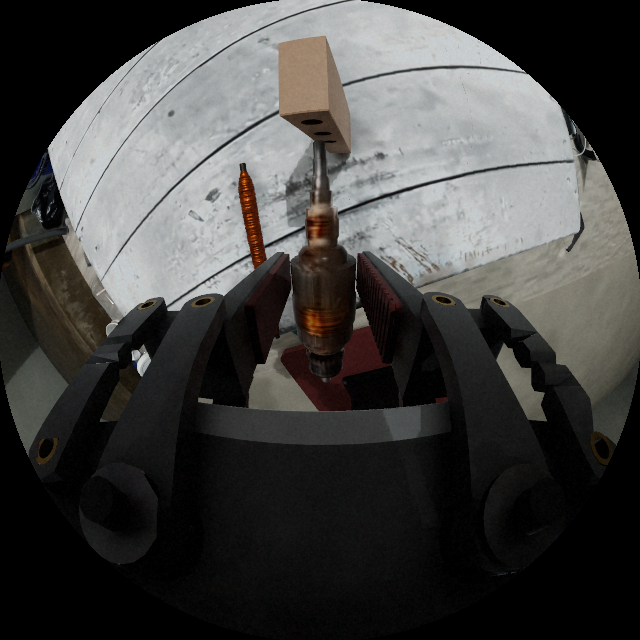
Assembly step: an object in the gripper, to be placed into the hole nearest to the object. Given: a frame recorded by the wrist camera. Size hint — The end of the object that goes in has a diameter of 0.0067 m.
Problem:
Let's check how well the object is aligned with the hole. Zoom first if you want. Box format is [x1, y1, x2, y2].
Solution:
[260, 90, 360, 190]
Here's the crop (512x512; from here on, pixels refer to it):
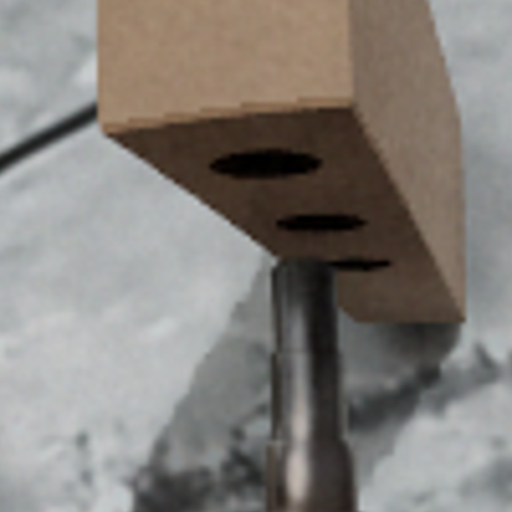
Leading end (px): (303, 262)
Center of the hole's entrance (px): (321, 223)
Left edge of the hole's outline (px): (275, 224)
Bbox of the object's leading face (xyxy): [270, 256, 336, 268]
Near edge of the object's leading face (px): (302, 256)
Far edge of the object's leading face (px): (303, 268)
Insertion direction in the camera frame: [-0.03, -0.82, -0.57]
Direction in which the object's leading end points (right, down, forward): [-0.03, -0.83, -0.56]
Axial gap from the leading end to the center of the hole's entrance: 2.9 mm
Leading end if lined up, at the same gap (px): (322, 253)
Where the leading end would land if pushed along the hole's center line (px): (302, 233)

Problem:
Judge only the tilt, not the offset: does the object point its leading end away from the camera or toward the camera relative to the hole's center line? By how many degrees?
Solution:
Away, 1 degree

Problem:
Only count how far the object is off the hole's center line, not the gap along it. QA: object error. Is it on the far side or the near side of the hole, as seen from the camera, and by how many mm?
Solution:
Far side, 4.3 mm
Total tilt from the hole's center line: 1 degree
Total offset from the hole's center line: 4.6 mm
